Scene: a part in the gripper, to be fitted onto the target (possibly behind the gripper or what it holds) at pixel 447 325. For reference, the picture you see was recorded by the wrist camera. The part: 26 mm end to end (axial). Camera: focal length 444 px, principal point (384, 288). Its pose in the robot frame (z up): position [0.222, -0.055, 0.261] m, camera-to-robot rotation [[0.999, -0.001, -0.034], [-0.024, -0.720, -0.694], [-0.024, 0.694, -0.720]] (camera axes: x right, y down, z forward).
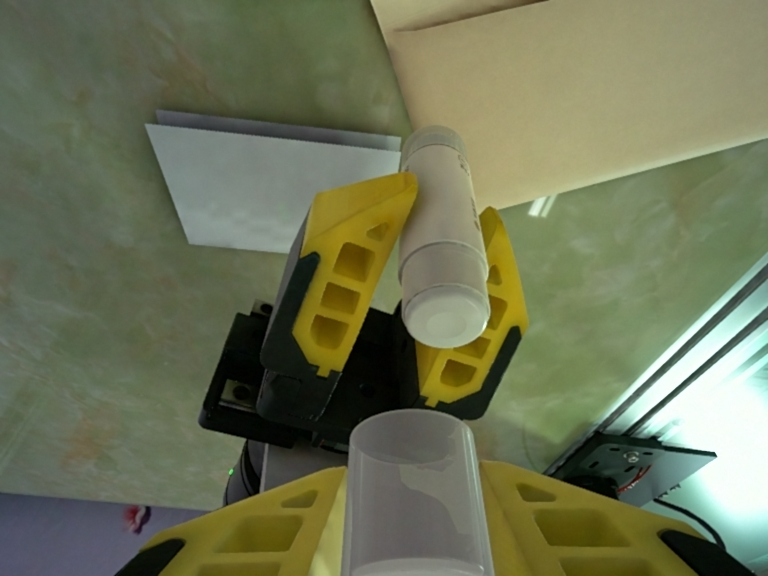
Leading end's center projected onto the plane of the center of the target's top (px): (409, 332)
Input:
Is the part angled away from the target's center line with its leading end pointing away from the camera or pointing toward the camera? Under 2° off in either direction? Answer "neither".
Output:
neither
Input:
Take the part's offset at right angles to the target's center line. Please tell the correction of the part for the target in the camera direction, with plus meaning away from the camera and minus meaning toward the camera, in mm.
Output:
-2 mm
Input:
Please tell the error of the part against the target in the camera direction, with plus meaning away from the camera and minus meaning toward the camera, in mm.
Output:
+2 mm
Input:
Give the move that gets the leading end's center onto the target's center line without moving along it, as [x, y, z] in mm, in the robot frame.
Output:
[9.5, 2.6, 0.0]
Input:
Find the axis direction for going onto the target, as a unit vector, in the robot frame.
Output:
[0.00, 0.00, -1.00]
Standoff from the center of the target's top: 29 mm
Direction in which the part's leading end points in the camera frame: [0.01, -0.71, 0.71]
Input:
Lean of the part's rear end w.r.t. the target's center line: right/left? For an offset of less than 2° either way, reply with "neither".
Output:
neither
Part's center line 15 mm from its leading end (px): (414, 517)
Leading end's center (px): (411, 439)
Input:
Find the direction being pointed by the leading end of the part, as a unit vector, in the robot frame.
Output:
[-0.02, 0.02, -1.00]
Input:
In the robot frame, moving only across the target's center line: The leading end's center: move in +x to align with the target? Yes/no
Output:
Yes
